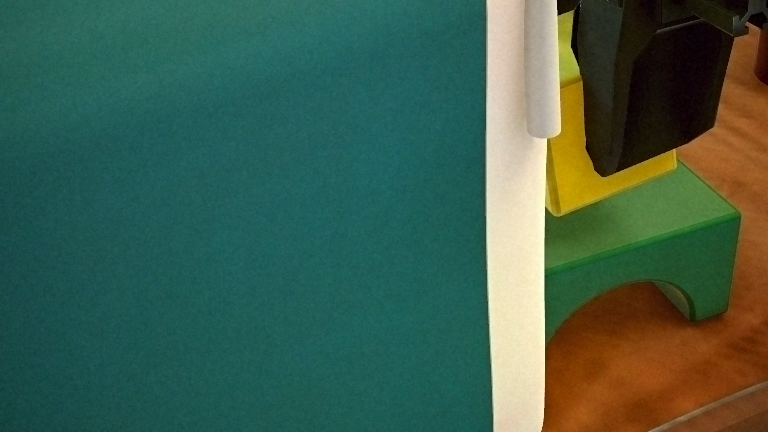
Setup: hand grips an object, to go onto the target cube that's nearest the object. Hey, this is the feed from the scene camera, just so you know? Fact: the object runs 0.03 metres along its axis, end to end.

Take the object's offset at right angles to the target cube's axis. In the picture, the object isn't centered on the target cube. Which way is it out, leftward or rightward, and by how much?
Leftward, 1.8 mm
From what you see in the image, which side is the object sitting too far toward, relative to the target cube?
The left
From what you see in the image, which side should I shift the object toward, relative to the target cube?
The right
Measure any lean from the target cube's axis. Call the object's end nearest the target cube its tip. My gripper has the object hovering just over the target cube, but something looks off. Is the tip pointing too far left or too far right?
Too far right.
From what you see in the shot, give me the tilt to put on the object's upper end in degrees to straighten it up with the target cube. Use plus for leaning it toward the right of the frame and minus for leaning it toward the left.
8°
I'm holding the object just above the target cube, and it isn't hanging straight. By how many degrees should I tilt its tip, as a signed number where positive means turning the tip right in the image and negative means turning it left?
-8°
